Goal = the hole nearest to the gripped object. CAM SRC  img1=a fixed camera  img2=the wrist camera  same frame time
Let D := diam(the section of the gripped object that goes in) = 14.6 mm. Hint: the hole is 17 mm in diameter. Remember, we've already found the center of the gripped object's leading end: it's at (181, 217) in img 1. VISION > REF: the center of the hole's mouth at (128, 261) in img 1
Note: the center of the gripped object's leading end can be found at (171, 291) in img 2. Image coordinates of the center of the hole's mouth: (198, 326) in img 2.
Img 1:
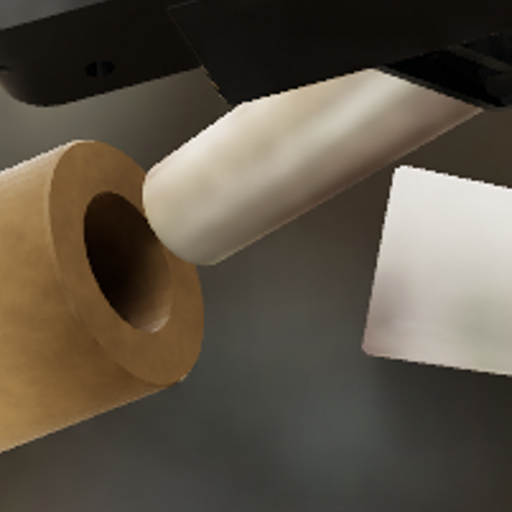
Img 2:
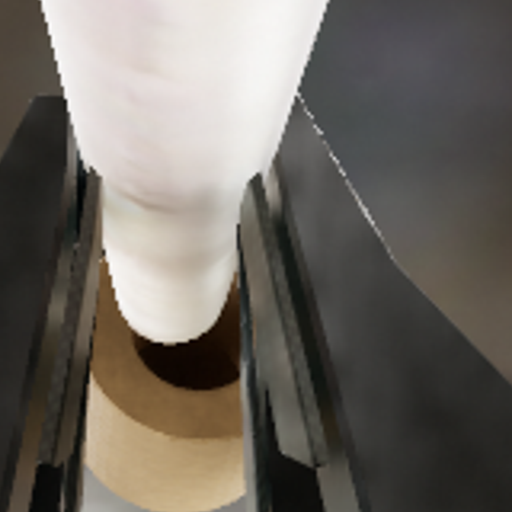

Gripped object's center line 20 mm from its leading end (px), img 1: (304, 138)
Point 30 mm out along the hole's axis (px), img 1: (347, 172)
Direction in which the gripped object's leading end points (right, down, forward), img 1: [-0.75, 0.44, 0.49]
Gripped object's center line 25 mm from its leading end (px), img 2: (173, 241)
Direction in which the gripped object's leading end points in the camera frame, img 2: [-0.05, 0.23, 0.97]
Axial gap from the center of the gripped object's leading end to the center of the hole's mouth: 6.6 mm
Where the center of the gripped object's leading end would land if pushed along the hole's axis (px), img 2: (167, 311)
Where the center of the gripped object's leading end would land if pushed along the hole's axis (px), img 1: (134, 236)
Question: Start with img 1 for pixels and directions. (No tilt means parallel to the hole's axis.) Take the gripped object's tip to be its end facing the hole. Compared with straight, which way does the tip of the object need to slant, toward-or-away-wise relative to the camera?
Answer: Toward the camera
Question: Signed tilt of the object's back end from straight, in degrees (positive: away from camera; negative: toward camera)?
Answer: -7°
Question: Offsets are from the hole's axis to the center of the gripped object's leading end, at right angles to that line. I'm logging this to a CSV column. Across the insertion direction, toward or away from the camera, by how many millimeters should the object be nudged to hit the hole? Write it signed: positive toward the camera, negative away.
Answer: 3.5
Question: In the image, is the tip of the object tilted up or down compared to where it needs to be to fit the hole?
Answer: down
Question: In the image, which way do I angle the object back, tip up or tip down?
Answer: Tip up
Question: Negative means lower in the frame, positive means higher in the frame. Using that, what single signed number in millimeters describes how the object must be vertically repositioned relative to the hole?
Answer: -2.4 mm
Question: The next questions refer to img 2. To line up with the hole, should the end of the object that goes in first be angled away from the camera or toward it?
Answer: toward
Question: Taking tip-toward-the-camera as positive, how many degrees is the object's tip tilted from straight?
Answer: -11 degrees
